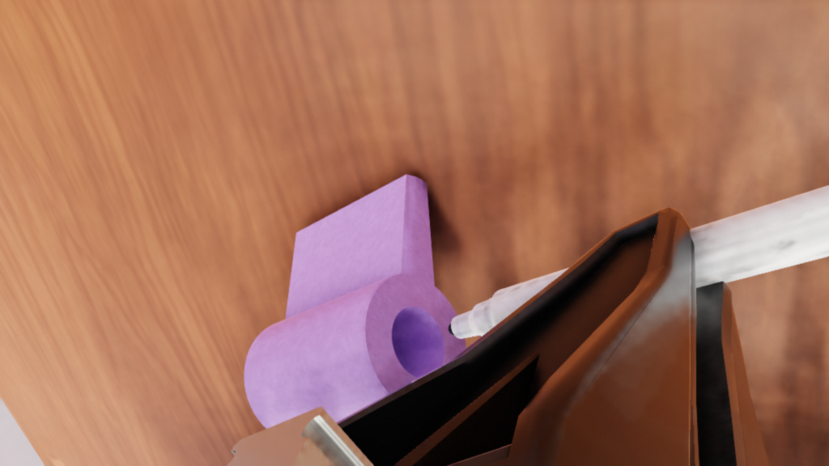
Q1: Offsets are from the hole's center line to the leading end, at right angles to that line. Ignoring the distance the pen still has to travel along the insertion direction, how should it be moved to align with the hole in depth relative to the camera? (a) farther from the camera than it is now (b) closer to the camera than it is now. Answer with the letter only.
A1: b
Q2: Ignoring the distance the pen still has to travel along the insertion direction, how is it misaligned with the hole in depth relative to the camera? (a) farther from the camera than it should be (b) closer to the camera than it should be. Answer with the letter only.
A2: a
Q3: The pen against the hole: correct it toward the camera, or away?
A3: toward the camera
